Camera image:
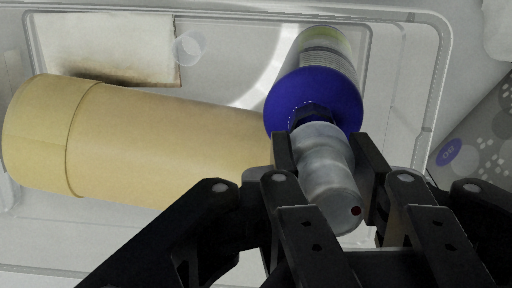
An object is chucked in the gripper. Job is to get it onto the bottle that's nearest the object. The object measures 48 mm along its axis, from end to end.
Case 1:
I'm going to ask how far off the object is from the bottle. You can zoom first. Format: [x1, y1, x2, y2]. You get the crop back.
[230, 98, 420, 288]
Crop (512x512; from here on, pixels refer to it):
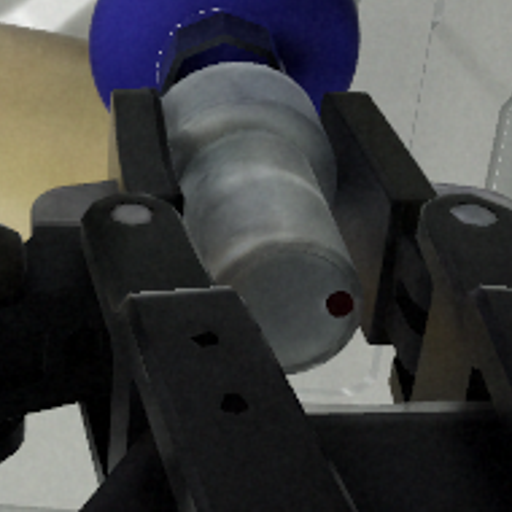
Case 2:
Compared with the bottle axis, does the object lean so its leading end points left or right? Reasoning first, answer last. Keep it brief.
Leading end at (231, 144)
30 mm back along its center line: (269, 237)
If it were straight, that would be at (241, 242)
The difference has a component of 28.7 px right
At about 7.66 px/mm, that's 28.7 / 7.66 = 3.7 mm
Its tail end leans asin(3.7 / 30) = 7° that way, so its leading end points left
Final answer: left
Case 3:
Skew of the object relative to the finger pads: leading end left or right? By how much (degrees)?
0 deg
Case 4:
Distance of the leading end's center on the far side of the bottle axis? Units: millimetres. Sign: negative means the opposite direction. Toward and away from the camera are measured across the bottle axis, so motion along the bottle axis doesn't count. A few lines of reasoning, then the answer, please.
Leading end at (231, 144), bottle at (224, 96)
Gap along the axis ≈ 19.4 mm
Pushed straight on, it lands at (226, 96)
Its miss has a component of 0.3 px to the far side
Scale that way ≈ 5.33 px/mm
Offset = 0.3 / 5.33 = 0.1 mm
Final answer: 0.1
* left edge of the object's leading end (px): (143, 158)
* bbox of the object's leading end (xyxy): [142, 61, 320, 223]
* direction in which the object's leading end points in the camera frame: [-0.04, -0.39, 0.92]
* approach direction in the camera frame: [0.09, -0.41, 0.91]
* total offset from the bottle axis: 0.3 mm
